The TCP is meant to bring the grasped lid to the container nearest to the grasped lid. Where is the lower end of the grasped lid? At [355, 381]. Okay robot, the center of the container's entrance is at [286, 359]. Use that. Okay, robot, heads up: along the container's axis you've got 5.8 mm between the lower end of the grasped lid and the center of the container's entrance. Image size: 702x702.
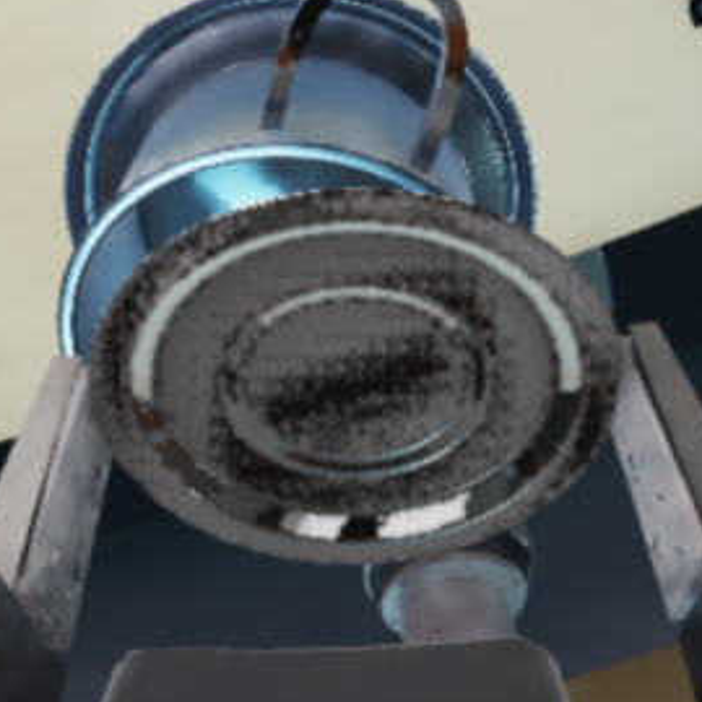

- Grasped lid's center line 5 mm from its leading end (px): [356, 406]
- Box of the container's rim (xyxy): [75, 161, 502, 505]
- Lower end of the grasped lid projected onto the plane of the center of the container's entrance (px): [354, 357]
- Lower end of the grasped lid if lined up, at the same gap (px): [284, 383]
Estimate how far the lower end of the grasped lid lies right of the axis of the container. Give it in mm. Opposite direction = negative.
10.2
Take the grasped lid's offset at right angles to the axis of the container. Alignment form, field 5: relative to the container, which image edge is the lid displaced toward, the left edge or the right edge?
Right edge
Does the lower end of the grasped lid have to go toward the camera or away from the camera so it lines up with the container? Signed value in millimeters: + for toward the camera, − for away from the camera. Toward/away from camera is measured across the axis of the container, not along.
-0.6
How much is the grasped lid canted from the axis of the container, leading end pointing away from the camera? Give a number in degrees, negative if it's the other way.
-6
